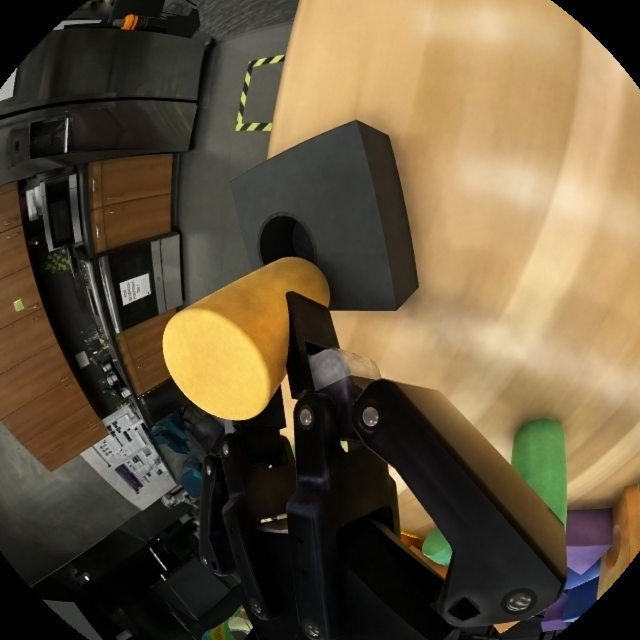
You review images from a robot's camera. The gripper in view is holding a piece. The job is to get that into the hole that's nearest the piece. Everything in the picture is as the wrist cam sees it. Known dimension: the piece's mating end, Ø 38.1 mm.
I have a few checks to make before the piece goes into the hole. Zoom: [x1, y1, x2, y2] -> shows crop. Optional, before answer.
[30, 90, 390, 450]
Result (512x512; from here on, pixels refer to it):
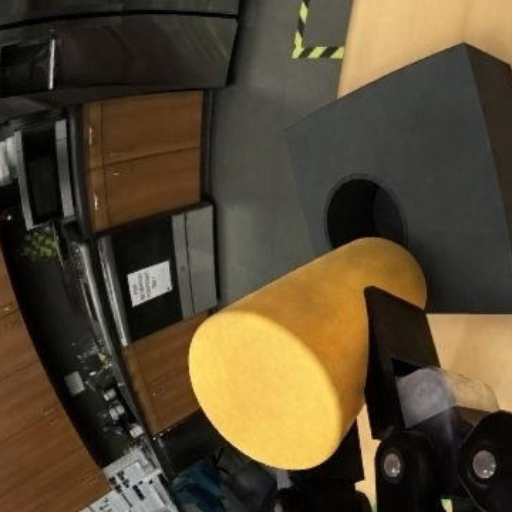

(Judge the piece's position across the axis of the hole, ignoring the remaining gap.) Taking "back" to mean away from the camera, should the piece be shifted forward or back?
back

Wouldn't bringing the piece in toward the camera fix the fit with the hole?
No

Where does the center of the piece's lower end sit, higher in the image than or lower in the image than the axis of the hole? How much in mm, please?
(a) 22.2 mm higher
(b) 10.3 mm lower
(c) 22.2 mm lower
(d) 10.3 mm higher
c

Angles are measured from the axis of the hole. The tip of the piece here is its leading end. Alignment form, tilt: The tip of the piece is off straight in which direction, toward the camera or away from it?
The tip is off straight by 21.1° away from the camera.

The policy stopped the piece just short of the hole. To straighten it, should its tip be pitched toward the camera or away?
Its tip should be pitched toward the camera.

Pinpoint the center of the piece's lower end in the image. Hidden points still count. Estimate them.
(375, 288)

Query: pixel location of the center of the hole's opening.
(362, 229)

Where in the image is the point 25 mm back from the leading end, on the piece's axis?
(348, 313)

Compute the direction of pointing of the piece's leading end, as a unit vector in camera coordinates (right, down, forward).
[0.24, -0.38, 0.89]

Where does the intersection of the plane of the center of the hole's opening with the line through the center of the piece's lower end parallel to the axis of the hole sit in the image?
(389, 281)
